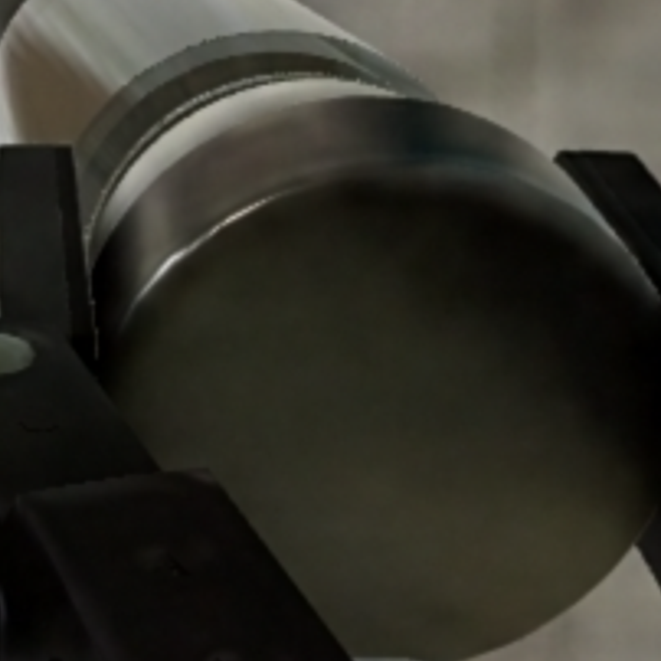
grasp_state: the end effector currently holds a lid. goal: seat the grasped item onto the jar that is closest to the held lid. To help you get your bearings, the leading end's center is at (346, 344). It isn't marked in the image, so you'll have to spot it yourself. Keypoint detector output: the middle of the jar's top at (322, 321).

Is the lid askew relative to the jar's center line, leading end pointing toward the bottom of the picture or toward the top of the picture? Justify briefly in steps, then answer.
Leading end at (346, 344)
10 mm back along its center line: (373, 409)
If it were straight, that would be at (380, 388)
The difference has a component of 22.2 px toward the bottom of the picture
At about 12.71 px/mm, that's 22.2 / 12.71 = 1.7 mm
Its back end leans asin(1.7 / 10) = 10° that way, so its leading end points toward the top of the picture
Answer: up
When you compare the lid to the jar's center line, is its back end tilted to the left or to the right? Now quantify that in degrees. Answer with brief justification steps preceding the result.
Leading end at (346, 344)
10 mm back along its center line: (373, 409)
If it were straight, that would be at (380, 388)
The difference has a component of 5.6 px to the left
At about 13.26 px/mm, that's 5.6 / 13.26 = 0.4 mm
Its back end leans asin(0.4 / 10) = 2° that way, so its leading end points to the right
Answer: 2 degrees left
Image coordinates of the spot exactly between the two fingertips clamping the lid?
(297, 235)
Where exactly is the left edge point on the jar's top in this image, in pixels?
(87, 323)
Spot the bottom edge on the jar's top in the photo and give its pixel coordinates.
(313, 543)
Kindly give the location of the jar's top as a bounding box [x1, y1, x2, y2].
[89, 94, 552, 539]
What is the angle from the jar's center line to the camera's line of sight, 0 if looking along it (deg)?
23
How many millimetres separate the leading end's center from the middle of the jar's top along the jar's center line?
6.3 mm
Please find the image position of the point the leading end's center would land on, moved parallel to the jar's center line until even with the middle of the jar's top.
(326, 320)
